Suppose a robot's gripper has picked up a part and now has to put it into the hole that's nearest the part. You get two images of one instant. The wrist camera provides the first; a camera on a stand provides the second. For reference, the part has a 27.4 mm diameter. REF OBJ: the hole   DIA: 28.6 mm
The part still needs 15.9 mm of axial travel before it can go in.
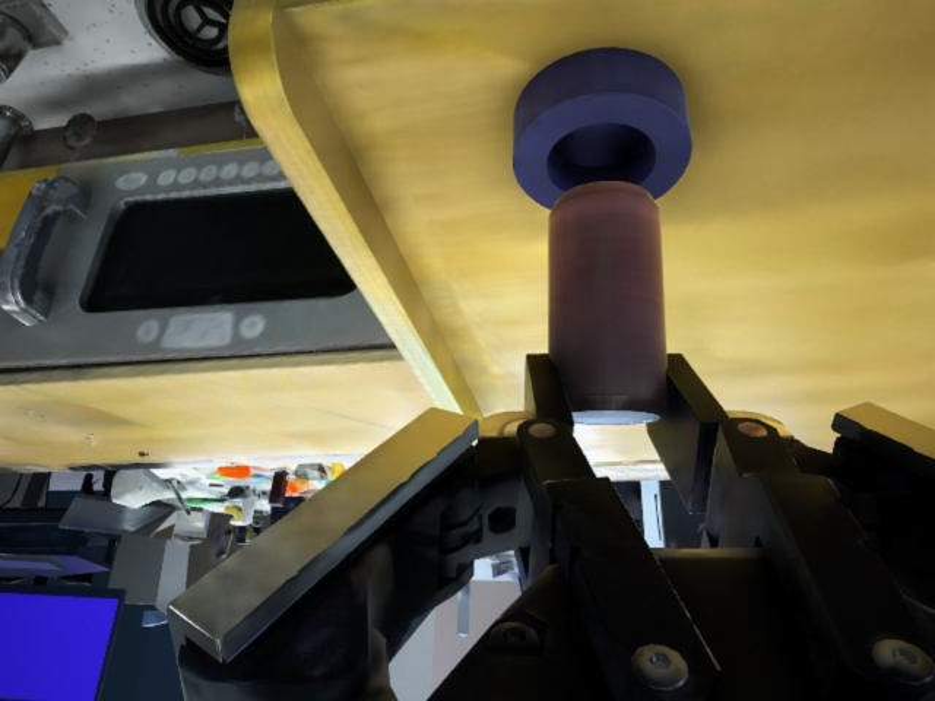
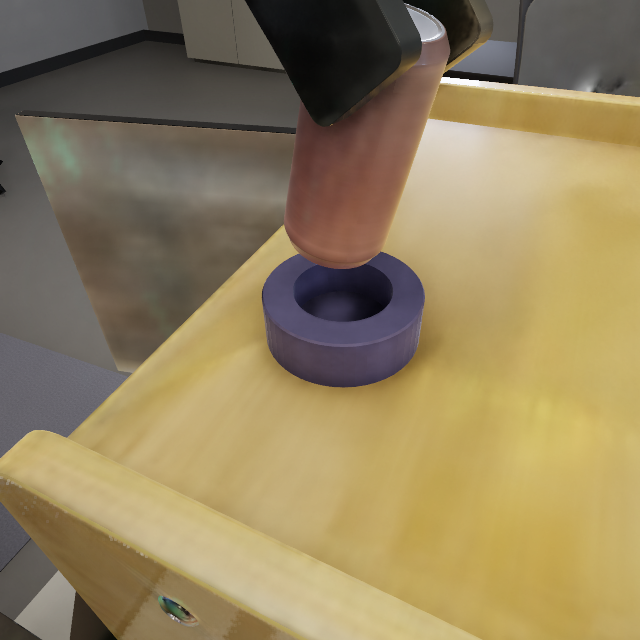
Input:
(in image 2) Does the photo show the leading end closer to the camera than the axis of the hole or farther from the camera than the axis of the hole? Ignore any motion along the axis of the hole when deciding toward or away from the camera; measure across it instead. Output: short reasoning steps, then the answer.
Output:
Image 2: leading end at (333, 238), hole at (342, 288)
Image 1: leading end at (603, 203), hole at (600, 163)
Let g be the gap along the axis, d the offset away from image 2's camera, and s the offset to the right in image 2
s ≈ -2.7 mm
In image 2 it looks 13.4 mm out along the axis: 0.79 g + 0.61 d + 0.01 s = 13.4
In image 1 it looks 0.1 mm across the axis (right is positive): 0.91 d + 0.41 s = 0.1
Solving: g = 16.0 mm, d = 1.3 mm
So: Farther
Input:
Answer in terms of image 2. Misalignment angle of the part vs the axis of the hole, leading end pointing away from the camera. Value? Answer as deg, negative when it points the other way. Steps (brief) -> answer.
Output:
If it were straight, the part would be seen about 58° from end-on
It's seen about 52° from end-on
Its tail end leans 58 - 52 = 6° closer to the camera, so its leading end points farther from the camera
So: 6
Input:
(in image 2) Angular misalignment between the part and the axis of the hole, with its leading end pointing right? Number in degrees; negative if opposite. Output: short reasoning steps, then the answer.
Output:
Leading end at (333, 238)
30 mm back along its center line: (357, 135)
If it were straight, that would be at (332, 125)
The difference has a component of 25.0 px right
At about 4.42 px/mm, that's 25.0 / 4.42 = 5.7 mm
Its tail end leans asin(5.7 / 30) = 11° that way, so its leading end points left
So: -11
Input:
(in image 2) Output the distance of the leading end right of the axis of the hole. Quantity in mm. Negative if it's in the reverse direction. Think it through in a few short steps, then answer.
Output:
Leading end at (333, 238), hole at (342, 288)
Gap along the axis ≈ 15.9 mm
Pushed straight in, it lands at (333, 286)
Its miss has a component of 9.5 px left
Scale that way ≈ 3.48 px/mm
Offset = 9.5 / 3.48 = 2.7 mm
So: -2.7
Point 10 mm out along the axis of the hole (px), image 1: (602, 192)
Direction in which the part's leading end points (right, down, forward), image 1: [0.03, -0.97, 0.24]
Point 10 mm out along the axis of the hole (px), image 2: (343, 259)
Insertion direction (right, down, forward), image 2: [0.02, 0.75, 0.66]
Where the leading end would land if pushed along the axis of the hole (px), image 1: (600, 155)
